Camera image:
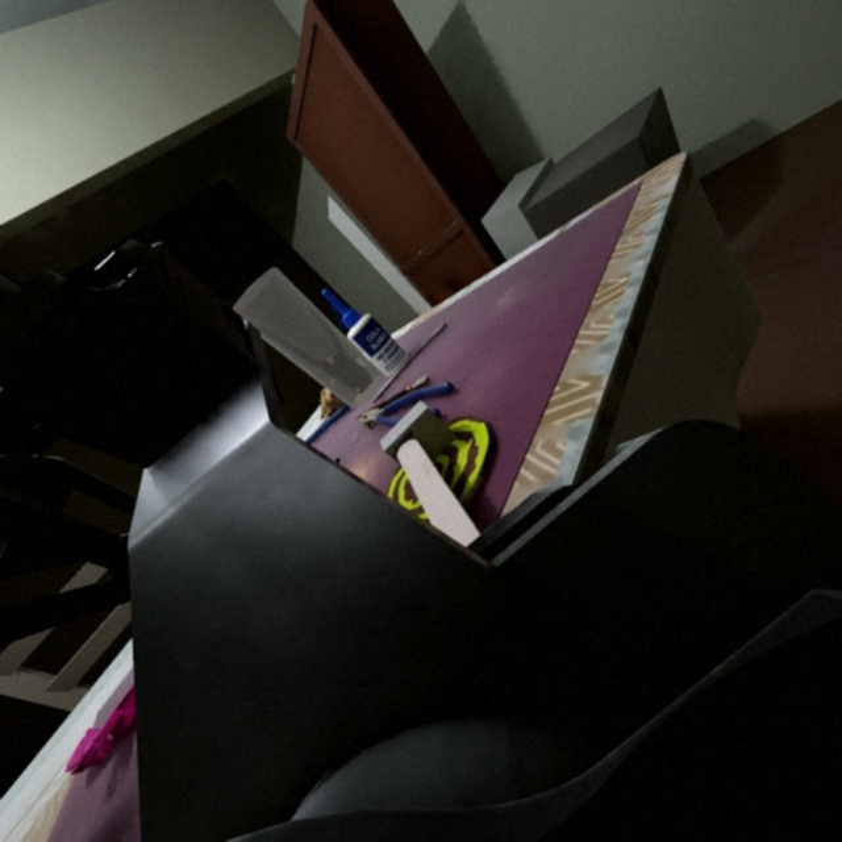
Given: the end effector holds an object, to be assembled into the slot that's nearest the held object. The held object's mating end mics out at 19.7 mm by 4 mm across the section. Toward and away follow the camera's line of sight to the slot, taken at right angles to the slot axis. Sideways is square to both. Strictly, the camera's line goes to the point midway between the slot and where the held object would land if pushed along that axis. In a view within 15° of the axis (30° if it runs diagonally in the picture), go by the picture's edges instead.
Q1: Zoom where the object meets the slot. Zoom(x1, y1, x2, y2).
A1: zoom(350, 370, 490, 510)
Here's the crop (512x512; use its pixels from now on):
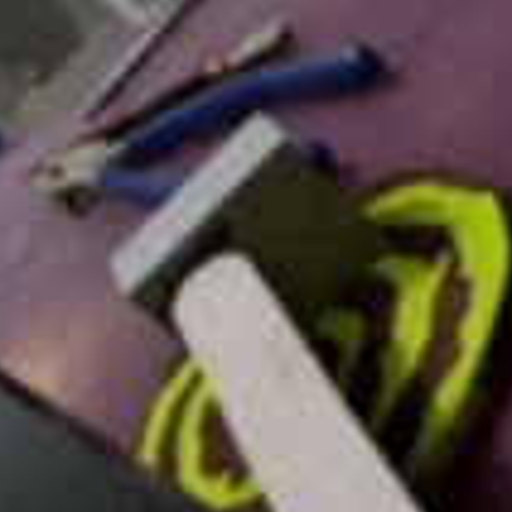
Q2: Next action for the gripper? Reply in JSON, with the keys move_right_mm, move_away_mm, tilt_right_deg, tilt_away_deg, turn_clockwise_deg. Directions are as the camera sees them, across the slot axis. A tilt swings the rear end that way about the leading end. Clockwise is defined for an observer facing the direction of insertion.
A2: {"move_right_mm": 0.2, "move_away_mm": -2.3, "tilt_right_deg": 0, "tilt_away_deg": -7, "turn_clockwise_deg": -5}
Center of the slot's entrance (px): (197, 261)
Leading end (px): (203, 274)
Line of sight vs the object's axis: 33°
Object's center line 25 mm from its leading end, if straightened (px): (231, 322)
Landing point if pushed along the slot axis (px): (201, 270)
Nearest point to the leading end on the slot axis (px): (199, 265)
